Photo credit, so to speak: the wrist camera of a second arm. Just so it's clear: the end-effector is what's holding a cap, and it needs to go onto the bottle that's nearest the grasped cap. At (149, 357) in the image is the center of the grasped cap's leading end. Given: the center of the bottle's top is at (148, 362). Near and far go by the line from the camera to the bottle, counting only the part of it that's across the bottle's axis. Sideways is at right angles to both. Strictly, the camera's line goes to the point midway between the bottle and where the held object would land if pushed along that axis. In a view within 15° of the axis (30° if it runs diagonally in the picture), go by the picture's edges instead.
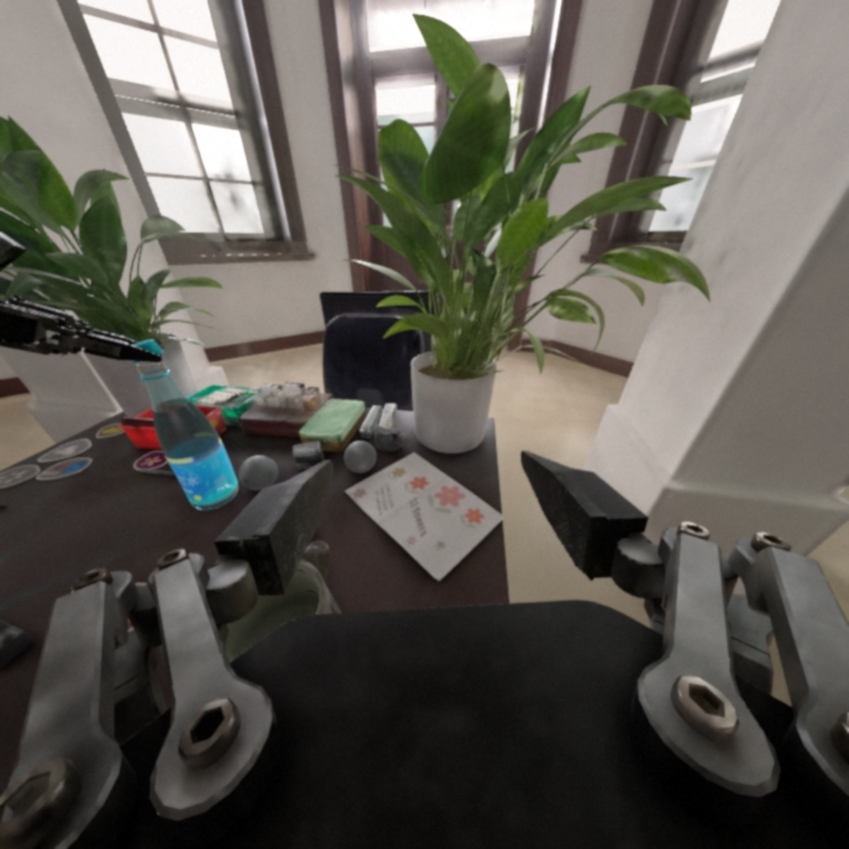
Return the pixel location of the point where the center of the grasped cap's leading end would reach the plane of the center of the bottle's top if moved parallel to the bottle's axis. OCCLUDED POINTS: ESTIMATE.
(151, 362)

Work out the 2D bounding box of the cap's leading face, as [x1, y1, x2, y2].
[133, 351, 164, 363]

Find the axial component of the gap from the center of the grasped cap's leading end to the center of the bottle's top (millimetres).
6.1

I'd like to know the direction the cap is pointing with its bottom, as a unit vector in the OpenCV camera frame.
[0.21, 0.79, 0.57]

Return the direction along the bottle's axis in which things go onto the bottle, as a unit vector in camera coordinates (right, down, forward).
[0.00, 0.84, 0.54]

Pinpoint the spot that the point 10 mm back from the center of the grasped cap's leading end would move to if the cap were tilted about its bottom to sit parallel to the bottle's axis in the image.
(145, 349)

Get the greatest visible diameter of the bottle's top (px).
26

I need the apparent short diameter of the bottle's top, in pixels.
5

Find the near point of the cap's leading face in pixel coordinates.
(150, 359)
